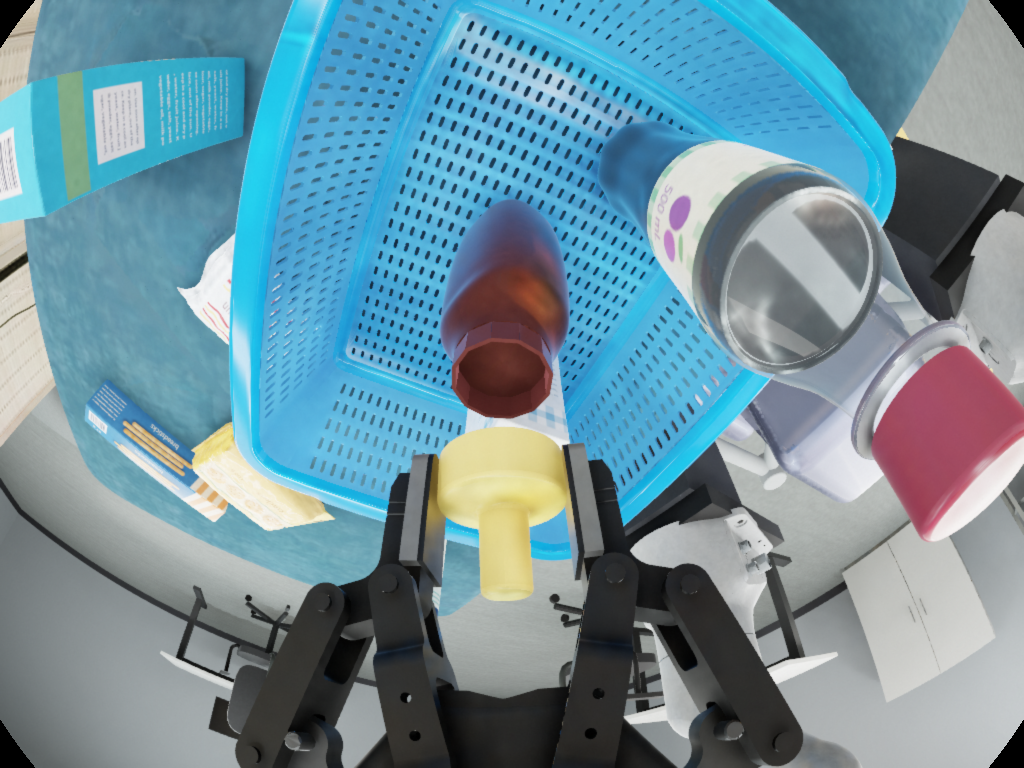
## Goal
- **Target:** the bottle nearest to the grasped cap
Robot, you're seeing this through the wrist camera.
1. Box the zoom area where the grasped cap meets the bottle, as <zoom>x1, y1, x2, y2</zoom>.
<zoom>280, 290, 690, 700</zoom>
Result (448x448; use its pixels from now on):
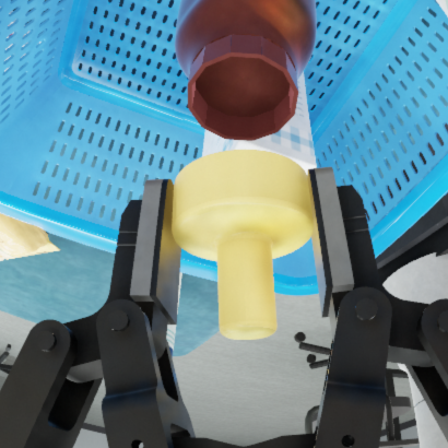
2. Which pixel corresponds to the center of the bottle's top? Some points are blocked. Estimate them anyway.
(242, 99)
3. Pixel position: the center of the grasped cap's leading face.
(241, 188)
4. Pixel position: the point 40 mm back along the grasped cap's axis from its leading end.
(247, 317)
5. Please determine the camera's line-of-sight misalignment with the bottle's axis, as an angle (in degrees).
38°
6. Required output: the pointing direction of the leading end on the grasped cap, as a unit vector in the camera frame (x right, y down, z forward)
[-0.05, -0.74, 0.67]
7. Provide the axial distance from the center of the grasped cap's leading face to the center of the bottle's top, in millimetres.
20 mm
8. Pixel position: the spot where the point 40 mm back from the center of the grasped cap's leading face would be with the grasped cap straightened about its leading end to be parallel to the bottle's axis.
(238, 308)
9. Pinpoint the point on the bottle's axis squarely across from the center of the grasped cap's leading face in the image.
(240, 144)
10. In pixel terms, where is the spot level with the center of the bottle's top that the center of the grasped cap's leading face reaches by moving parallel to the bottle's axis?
(242, 142)
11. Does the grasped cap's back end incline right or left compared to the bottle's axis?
right
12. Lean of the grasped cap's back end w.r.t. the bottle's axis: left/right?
right
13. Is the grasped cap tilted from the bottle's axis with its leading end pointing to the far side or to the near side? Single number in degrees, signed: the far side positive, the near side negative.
-10
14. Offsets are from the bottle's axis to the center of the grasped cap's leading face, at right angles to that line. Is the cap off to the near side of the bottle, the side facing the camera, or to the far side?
far
